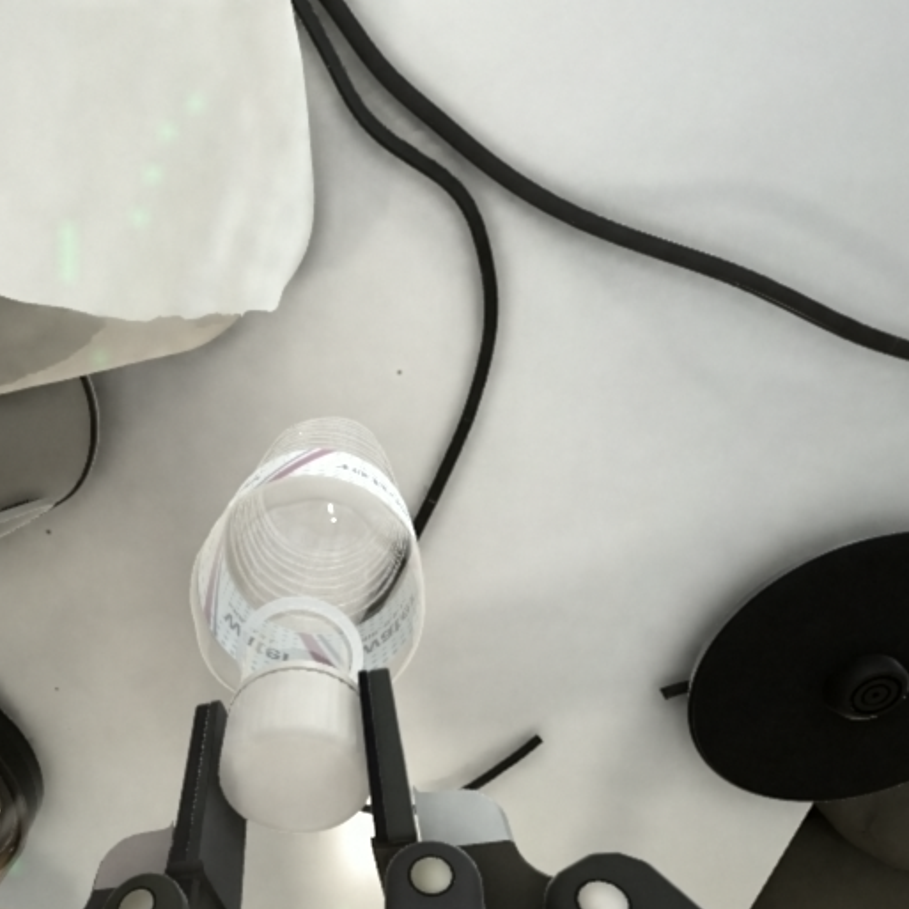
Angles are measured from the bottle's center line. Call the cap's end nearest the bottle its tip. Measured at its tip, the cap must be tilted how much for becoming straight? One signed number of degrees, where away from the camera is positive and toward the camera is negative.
+5°

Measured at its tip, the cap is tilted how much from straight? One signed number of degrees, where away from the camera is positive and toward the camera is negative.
-5°

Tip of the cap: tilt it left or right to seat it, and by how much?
Right by 3°

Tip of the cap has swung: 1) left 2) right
1

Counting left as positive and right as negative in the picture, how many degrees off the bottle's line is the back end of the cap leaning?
-3°

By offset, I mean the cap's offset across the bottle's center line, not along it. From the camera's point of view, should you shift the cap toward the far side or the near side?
The near side

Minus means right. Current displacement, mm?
-1.6 mm

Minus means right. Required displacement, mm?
1.6 mm
